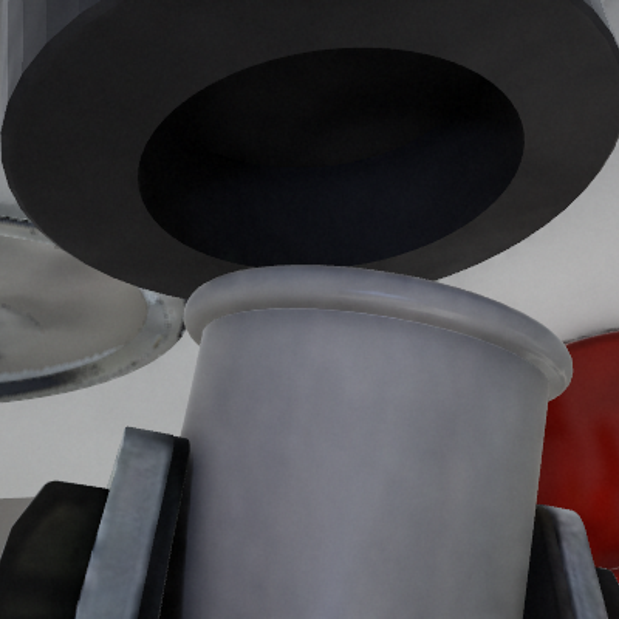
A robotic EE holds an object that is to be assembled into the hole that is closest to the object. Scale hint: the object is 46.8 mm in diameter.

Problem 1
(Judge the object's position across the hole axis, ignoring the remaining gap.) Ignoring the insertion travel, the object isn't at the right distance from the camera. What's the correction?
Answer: Bring it closer to the camera.

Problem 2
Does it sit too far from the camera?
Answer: Yes.

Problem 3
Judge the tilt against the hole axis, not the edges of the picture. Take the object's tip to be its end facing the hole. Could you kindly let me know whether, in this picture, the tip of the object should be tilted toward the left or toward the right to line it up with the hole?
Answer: The tip should be tilted toward the left.

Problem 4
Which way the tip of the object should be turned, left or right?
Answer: It should be turned to the left.

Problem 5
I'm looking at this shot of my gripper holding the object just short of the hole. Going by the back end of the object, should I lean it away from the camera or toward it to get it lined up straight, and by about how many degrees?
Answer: Toward the camera, 4°

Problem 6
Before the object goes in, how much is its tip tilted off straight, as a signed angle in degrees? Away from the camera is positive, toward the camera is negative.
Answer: -4°

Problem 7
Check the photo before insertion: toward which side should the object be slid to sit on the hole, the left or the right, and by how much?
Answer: The left, 1.9 mm

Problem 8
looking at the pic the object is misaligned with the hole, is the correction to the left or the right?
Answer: to the left
